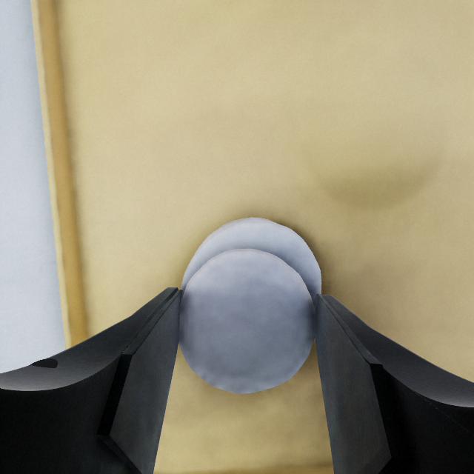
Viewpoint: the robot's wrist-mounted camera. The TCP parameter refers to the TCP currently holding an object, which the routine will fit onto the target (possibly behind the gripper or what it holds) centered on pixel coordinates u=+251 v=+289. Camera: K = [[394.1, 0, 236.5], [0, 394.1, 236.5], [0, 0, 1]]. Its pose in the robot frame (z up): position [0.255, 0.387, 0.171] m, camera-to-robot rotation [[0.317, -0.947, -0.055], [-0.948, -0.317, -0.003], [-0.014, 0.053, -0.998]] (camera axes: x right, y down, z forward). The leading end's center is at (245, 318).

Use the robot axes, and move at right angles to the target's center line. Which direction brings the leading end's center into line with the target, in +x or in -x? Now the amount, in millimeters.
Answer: 11.2 mm +x
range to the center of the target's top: 15.6 cm
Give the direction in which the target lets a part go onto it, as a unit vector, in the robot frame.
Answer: [0.00, 0.00, -1.00]
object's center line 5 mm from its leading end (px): (246, 321)
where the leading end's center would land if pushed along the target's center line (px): (245, 317)
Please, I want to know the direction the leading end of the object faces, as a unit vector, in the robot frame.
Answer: [-0.03, 0.02, -1.00]
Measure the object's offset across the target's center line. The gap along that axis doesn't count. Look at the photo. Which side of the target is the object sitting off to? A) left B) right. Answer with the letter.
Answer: A
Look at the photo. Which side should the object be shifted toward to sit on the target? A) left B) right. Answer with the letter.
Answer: B
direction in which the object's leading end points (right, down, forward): [-0.01, -0.03, 1.00]
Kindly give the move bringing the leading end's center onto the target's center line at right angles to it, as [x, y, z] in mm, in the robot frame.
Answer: [11.2, 1.4, 0.0]
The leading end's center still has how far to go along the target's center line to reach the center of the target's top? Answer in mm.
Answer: Unclear from nearly end-on: roughly 0 to 10 mm. A side view would help.
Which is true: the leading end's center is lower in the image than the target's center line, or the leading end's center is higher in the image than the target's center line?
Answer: lower
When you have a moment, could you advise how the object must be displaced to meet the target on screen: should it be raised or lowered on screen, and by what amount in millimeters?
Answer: Raised, 11.1 mm
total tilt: 2 deg
